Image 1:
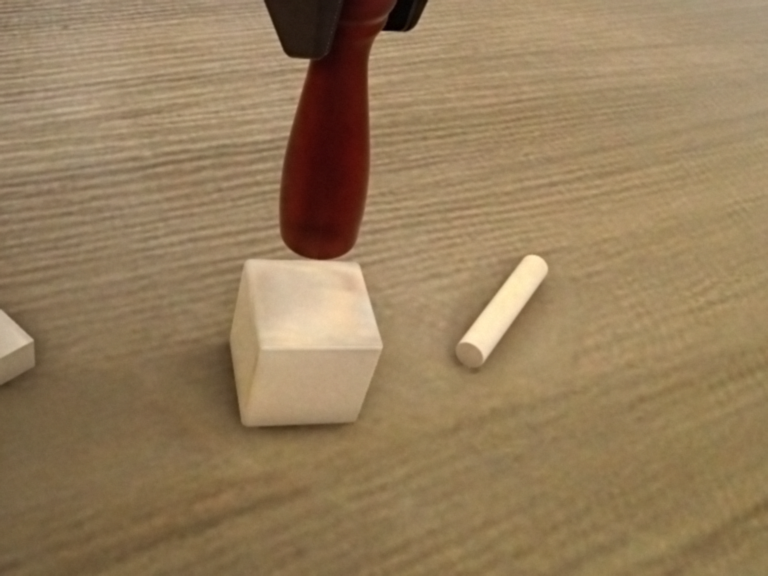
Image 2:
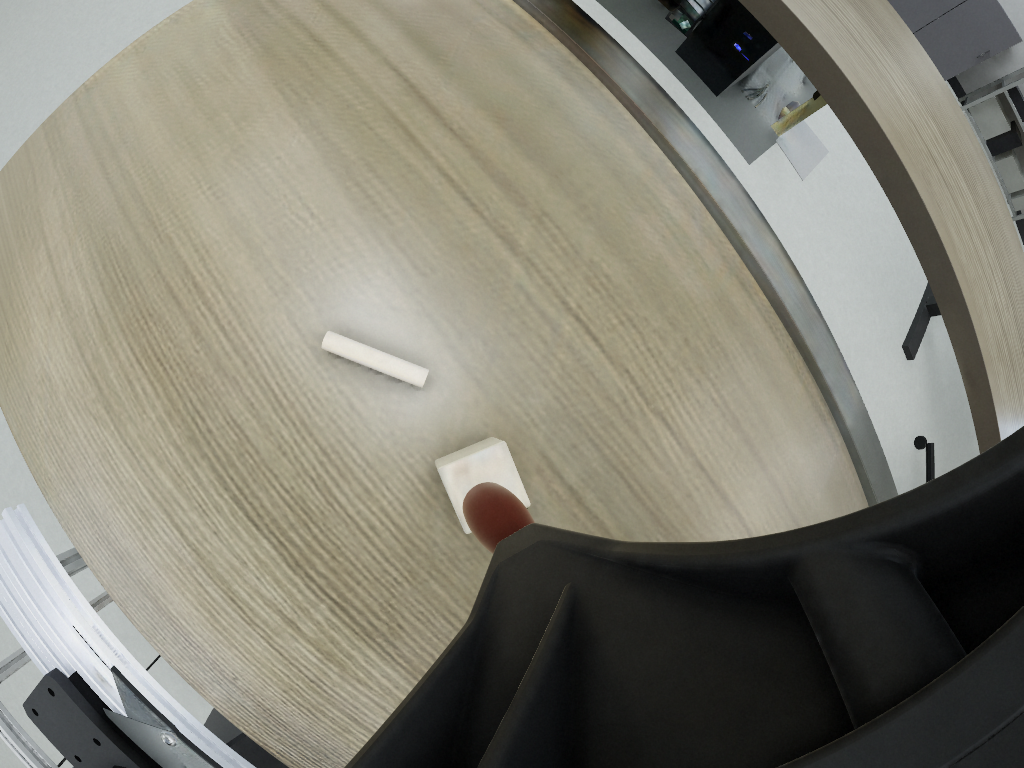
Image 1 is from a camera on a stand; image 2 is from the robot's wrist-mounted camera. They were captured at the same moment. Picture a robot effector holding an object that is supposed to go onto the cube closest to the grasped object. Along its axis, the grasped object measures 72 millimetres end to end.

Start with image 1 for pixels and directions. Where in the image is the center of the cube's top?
(312, 299)
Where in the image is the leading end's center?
(318, 234)
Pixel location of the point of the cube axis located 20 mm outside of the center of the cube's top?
(328, 237)
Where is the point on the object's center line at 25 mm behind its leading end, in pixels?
(327, 148)
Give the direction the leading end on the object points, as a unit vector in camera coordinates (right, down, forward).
[-0.12, 0.68, 0.72]
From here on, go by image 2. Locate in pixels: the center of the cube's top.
(485, 488)
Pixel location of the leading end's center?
(486, 505)
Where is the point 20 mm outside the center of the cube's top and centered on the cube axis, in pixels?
(495, 499)
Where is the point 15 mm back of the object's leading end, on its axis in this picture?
(497, 519)
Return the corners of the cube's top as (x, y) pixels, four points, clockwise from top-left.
(437, 469), (505, 440), (532, 506), (466, 535)
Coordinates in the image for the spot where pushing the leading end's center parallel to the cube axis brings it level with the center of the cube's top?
(478, 495)
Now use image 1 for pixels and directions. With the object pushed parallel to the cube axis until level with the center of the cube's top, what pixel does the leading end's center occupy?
(305, 289)
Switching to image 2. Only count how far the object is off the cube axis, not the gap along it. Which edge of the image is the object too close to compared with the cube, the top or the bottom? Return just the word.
bottom
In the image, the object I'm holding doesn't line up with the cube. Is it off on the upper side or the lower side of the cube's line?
lower
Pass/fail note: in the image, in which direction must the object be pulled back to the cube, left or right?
Right
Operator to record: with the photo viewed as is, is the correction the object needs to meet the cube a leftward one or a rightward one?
Rightward
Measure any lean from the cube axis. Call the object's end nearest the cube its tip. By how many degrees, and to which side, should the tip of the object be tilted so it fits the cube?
4° to the right
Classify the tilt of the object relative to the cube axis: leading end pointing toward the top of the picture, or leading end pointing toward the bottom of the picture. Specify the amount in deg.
5 degrees up
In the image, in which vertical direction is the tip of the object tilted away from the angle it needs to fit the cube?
Up
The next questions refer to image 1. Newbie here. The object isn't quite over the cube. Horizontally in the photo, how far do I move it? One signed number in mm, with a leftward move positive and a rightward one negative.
-2.4 mm
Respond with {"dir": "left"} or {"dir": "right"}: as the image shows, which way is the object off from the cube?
{"dir": "left"}
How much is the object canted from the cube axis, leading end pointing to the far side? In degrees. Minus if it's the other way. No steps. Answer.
4
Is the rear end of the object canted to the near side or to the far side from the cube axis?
Near side
